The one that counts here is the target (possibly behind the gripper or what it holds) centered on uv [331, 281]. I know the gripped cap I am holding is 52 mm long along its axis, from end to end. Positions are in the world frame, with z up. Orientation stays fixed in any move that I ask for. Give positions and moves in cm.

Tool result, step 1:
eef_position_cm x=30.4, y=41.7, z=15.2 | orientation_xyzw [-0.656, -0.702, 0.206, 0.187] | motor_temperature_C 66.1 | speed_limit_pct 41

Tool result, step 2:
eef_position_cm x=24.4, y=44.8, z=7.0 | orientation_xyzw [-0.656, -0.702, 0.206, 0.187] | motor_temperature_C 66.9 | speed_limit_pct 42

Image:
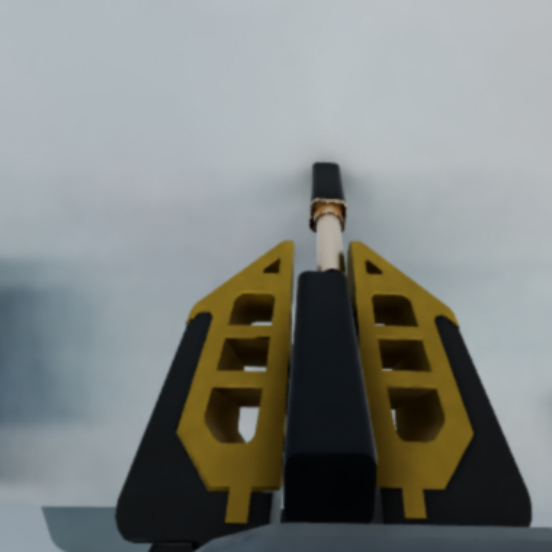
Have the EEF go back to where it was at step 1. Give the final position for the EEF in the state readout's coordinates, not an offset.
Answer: x=30.4, y=41.7, z=15.2
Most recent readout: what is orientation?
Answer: [-0.656, -0.702, 0.206, 0.187]
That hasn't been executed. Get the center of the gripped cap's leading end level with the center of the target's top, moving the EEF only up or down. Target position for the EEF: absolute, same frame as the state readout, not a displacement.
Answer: x=24.4, y=44.8, z=6.9
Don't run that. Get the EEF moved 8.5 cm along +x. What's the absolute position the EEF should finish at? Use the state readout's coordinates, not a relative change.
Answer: x=32.9, y=44.8, z=7.0
